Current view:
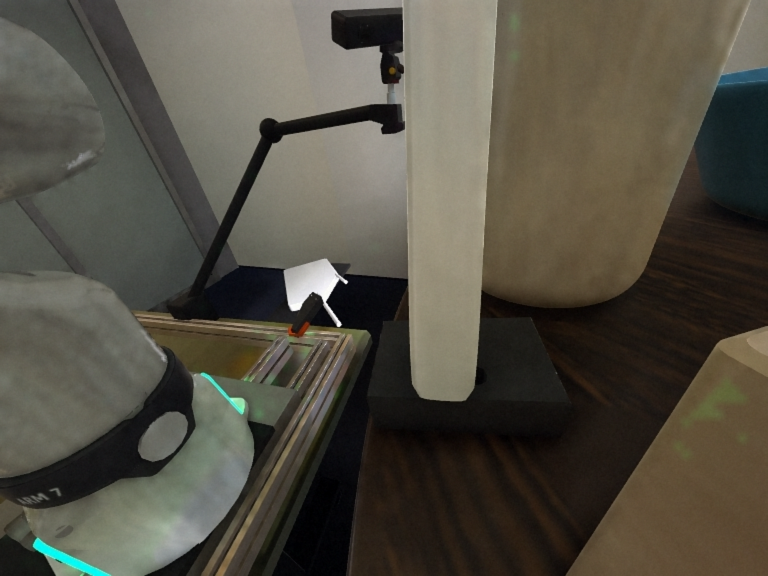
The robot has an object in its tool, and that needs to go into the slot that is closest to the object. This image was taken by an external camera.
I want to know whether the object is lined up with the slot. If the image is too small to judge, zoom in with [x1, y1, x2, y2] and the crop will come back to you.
[280, 170, 580, 470]
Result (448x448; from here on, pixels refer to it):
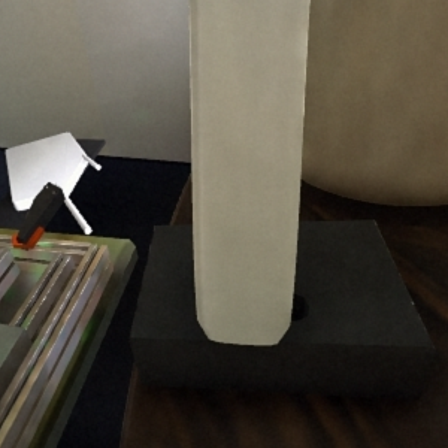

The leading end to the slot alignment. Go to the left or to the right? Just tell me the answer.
right

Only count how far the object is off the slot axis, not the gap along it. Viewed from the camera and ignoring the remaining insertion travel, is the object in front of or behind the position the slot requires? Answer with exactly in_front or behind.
in_front

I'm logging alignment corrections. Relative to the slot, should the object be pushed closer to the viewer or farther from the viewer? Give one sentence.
It should be pushed farther from the viewer.

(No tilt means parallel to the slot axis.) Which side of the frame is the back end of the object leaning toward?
Right

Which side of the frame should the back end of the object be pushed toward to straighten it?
Left

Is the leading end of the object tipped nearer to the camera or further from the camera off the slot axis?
further

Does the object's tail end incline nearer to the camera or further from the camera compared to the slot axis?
nearer
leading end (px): (242, 337)
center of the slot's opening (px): (253, 304)
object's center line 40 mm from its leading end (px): (245, 134)
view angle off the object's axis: 33°
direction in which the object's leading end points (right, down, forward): [0.11, 0.81, 0.57]
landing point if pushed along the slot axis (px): (242, 342)
